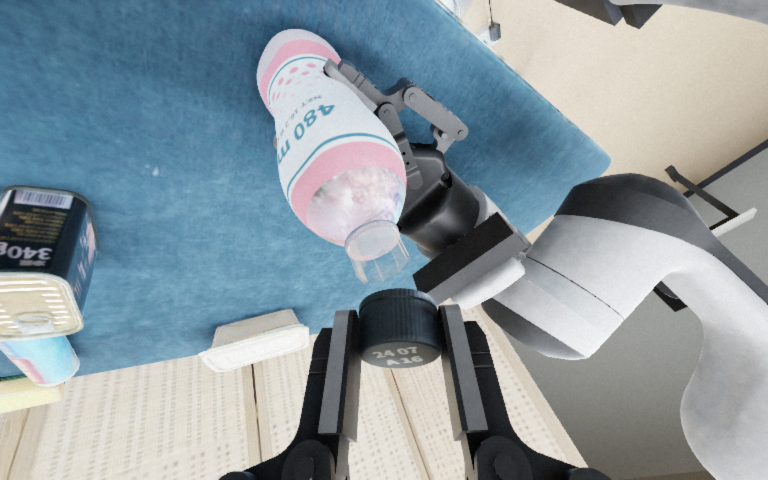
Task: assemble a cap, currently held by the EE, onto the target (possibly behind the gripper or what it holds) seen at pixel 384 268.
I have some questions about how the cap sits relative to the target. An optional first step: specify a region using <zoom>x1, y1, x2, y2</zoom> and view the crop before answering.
<zoom>290, 180, 480, 370</zoom>
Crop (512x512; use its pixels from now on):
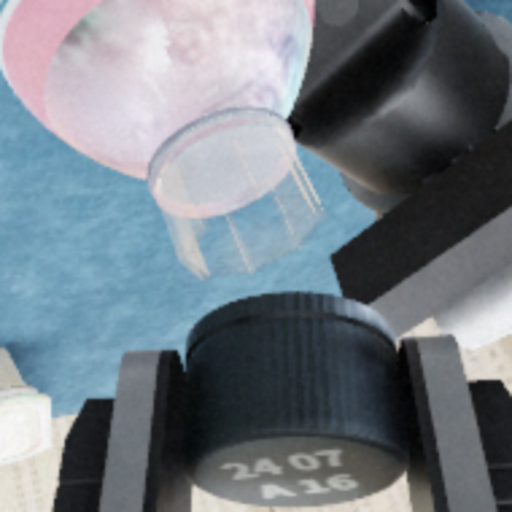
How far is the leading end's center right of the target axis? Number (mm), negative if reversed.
-1.7
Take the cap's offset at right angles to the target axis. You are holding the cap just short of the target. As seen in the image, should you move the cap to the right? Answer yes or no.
Yes
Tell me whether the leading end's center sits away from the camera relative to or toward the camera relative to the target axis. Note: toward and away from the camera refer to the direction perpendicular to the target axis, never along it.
Toward
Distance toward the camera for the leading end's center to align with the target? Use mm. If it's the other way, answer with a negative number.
-1.7
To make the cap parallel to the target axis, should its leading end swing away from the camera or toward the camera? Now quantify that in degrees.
Toward, 12°
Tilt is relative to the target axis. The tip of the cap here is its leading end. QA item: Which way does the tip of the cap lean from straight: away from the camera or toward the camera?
The tip leans 12° away from the camera.
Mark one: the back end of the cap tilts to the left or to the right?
left
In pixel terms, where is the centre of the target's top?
(255, 238)
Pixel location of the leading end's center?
(290, 346)
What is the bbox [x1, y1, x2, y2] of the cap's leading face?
[185, 290, 395, 391]
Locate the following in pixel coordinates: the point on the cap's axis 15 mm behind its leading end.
(294, 448)
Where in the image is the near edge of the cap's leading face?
(273, 291)
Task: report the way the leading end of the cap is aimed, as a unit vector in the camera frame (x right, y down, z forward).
[0.00, -0.74, 0.67]
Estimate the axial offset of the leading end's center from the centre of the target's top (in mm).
19.4 mm
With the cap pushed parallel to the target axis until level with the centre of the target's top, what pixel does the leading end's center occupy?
(243, 239)
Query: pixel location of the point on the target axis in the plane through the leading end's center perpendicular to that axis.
(302, 344)
